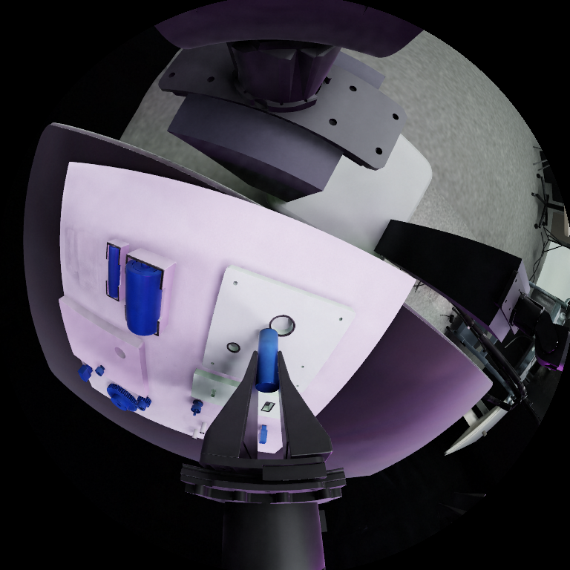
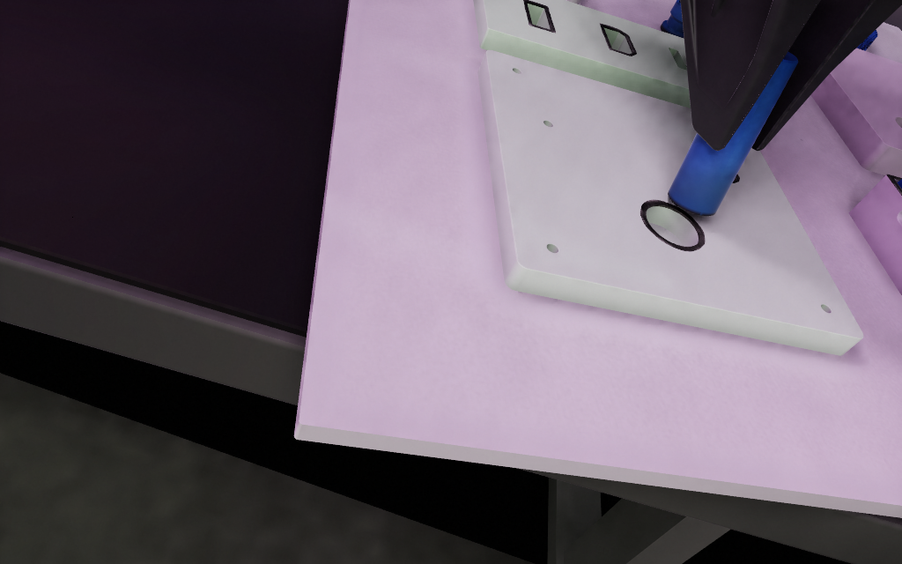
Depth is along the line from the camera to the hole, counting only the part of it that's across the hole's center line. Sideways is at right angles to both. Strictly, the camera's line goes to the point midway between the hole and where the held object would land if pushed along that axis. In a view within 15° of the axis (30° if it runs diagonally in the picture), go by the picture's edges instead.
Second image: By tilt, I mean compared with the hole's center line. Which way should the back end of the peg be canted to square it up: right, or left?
It should be canted right.

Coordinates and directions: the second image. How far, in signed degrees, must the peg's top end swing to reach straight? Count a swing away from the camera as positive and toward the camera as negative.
-6°

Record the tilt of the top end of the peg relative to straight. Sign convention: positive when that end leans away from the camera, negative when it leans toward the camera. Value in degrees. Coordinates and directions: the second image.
6°

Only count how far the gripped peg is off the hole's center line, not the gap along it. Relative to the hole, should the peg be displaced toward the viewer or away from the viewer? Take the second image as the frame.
Toward the viewer
